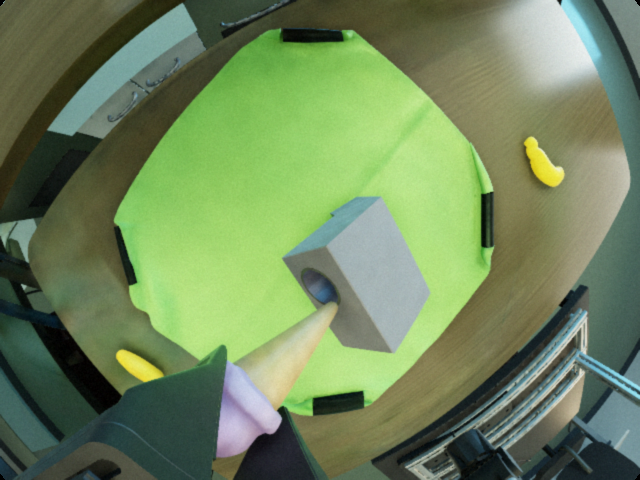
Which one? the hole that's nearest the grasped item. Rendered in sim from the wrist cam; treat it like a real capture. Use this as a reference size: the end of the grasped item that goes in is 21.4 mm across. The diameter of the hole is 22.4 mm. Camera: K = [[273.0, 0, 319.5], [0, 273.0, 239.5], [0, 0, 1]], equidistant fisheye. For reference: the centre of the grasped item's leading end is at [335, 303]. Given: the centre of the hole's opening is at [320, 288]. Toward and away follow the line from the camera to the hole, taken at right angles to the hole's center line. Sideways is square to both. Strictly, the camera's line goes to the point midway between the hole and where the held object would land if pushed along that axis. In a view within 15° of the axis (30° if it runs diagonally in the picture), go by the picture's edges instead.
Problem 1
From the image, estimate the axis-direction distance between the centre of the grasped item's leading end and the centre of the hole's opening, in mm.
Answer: 2.0 mm

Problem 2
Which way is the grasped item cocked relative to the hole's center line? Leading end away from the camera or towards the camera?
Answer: towards

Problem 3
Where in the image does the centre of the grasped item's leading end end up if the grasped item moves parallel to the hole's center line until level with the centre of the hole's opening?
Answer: [338, 300]

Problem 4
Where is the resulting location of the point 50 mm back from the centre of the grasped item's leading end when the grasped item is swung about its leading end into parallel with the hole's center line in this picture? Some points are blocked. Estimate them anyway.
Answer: [264, 377]

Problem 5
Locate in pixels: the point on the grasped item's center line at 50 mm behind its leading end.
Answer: [262, 377]
